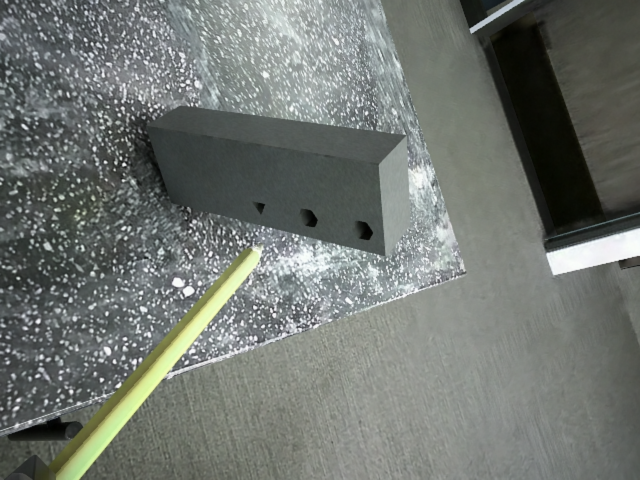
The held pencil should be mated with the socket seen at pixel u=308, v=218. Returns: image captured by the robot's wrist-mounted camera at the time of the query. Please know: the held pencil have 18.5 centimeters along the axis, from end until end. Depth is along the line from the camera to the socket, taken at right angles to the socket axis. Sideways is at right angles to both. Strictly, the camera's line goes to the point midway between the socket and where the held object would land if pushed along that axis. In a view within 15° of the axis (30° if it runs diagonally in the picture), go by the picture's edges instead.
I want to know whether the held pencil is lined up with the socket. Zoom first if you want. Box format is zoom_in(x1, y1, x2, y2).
zoom_in(170, 160, 340, 330)
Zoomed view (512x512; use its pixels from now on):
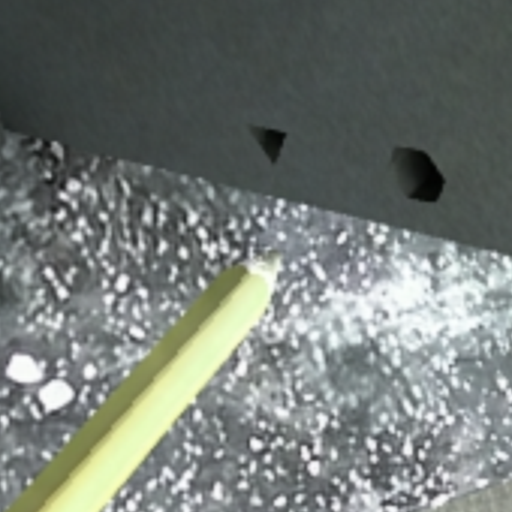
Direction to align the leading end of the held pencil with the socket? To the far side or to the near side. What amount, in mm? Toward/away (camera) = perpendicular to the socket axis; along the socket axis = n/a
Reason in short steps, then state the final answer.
Leading end at (275, 254), socket at (415, 174)
Gap along the axis ≈ 22.3 mm
Pushed straight in, it lands at (360, 172)
Its miss has a component of 37.7 px to the far side
Scale that way ≈ 4.39 px/mm
Offset = 37.7 / 4.39 = 8.6 mm
So: Near side, 8.6 mm
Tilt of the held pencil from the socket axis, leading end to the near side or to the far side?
Far side
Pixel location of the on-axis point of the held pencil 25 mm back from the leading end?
(198, 344)
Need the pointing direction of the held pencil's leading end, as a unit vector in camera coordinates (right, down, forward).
[0.32, -0.46, 0.83]
